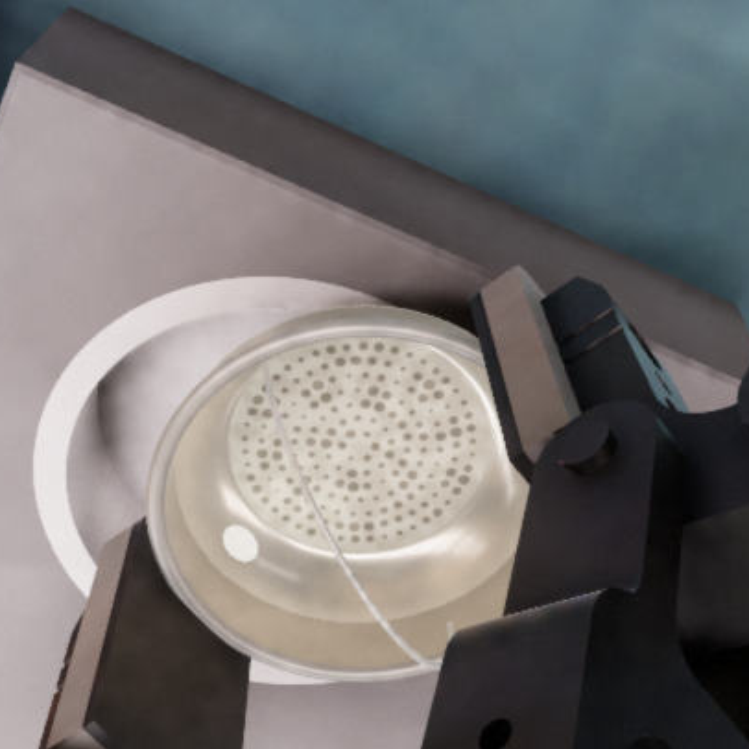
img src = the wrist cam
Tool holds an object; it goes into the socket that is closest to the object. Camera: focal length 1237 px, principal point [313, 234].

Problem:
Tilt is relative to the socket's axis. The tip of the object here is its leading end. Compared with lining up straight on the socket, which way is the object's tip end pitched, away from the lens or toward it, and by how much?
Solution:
Away from the lens, 2°
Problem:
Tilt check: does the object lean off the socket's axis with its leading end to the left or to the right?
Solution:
left
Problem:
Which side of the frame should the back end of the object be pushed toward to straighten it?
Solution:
Left
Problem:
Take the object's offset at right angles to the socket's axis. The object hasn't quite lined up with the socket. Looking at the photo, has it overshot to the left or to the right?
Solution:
It has overshot to the right.
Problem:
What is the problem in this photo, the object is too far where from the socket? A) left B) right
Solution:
B
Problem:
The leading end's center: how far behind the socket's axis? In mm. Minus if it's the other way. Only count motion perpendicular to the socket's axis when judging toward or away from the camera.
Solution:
-10.8
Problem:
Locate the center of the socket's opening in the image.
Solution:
[277, 497]
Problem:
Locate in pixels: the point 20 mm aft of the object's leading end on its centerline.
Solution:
[365, 541]
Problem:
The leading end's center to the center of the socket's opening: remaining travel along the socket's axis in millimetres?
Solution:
1.4 mm
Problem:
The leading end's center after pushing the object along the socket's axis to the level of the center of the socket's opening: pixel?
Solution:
[359, 438]
